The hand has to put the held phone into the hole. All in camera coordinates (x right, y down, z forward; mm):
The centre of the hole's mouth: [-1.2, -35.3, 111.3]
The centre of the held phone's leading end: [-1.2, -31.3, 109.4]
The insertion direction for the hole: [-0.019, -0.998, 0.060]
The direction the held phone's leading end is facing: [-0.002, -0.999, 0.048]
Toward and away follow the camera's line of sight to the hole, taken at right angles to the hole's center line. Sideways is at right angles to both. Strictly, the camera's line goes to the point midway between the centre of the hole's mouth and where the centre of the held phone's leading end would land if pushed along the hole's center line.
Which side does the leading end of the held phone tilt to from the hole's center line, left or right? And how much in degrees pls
1° right
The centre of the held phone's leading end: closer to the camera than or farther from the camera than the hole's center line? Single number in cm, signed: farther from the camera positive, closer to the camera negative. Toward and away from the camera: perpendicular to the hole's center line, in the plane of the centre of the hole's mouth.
-0.17
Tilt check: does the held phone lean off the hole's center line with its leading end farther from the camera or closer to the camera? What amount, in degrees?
1° closer
